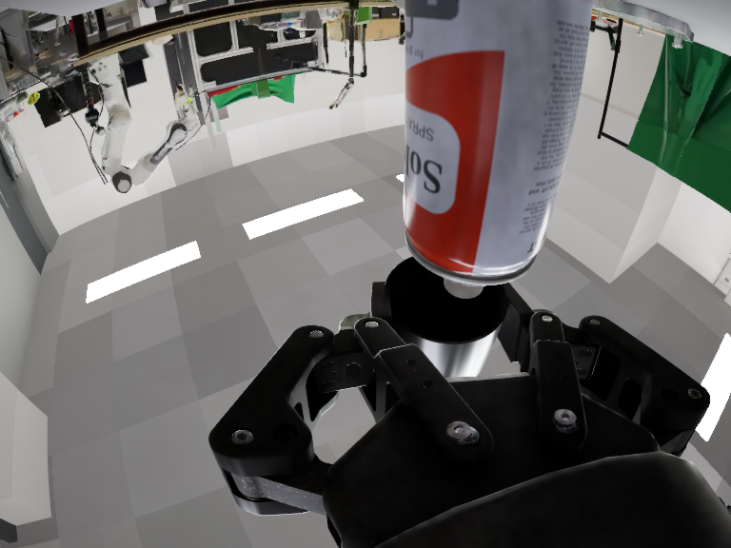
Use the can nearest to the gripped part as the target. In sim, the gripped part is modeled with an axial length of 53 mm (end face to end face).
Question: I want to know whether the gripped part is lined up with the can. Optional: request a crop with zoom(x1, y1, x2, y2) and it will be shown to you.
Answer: zoom(320, 200, 530, 410)
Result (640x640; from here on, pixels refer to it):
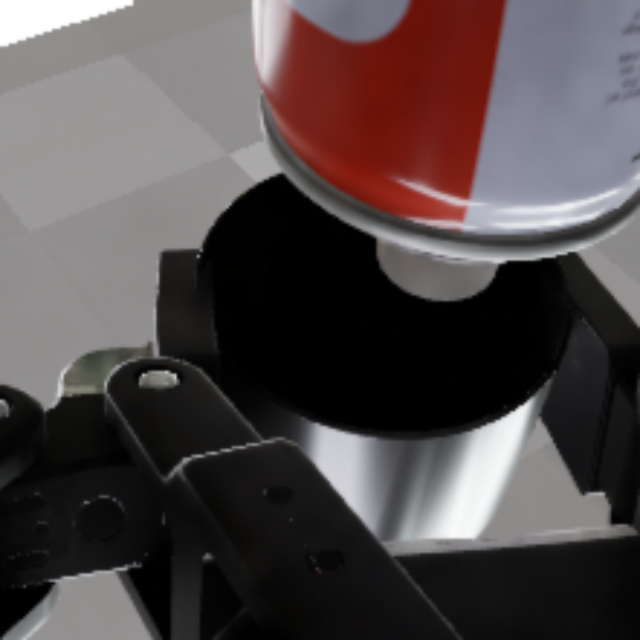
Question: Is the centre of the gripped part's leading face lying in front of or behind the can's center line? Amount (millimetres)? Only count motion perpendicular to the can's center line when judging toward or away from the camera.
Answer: in front, 2 mm
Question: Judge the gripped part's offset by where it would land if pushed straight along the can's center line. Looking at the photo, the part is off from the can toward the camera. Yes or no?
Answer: Yes
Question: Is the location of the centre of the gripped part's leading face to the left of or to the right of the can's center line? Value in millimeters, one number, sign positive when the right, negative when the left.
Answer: -6
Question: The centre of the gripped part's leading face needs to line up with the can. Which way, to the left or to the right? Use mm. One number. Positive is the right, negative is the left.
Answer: 6
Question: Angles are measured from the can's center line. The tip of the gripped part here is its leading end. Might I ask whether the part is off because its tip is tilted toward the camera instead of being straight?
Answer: Yes
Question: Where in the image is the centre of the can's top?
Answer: (436, 260)
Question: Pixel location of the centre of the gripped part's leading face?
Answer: (386, 280)
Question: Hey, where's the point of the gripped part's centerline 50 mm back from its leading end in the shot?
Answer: (346, 483)
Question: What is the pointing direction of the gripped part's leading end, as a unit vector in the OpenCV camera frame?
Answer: [-0.03, -0.72, -0.69]
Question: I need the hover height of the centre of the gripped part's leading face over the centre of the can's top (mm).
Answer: 3 mm
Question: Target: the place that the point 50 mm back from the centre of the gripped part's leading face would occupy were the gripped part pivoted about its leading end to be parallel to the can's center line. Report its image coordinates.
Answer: (349, 491)
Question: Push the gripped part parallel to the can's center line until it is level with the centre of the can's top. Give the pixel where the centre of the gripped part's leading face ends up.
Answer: (389, 265)
